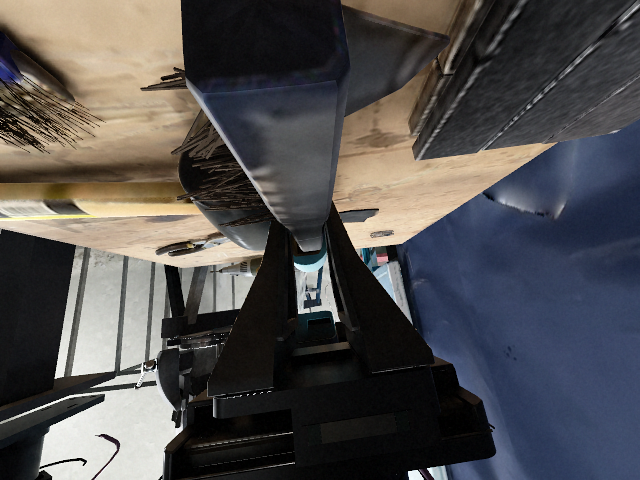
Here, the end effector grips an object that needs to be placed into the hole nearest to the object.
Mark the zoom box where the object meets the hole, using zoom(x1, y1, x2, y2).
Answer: zoom(260, 200, 360, 300)
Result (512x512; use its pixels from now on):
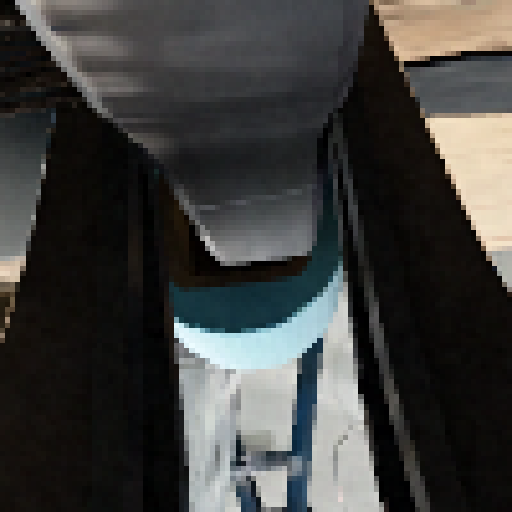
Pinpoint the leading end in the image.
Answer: (260, 213)
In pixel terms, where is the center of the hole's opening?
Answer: (232, 218)
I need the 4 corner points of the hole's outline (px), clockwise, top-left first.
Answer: (168, 172), (286, 159), (298, 265), (177, 278)
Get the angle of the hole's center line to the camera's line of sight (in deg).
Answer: 14
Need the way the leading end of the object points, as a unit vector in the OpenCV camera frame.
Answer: [-0.01, 0.17, 0.99]
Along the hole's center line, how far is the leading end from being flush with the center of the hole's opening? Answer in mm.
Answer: Can't tell exactly from nearly end-on: about 0 to 10 mm. A look from the side would help.
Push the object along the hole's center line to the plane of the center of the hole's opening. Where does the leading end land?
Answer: (261, 220)
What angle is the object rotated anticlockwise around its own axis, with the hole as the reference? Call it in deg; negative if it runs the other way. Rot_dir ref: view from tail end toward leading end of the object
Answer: 1
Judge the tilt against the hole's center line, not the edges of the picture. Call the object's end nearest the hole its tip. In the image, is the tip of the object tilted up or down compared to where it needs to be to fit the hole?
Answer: up
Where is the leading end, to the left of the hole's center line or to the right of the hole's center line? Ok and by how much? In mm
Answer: 5.5 mm right
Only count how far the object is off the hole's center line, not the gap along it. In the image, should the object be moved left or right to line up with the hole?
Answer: Left
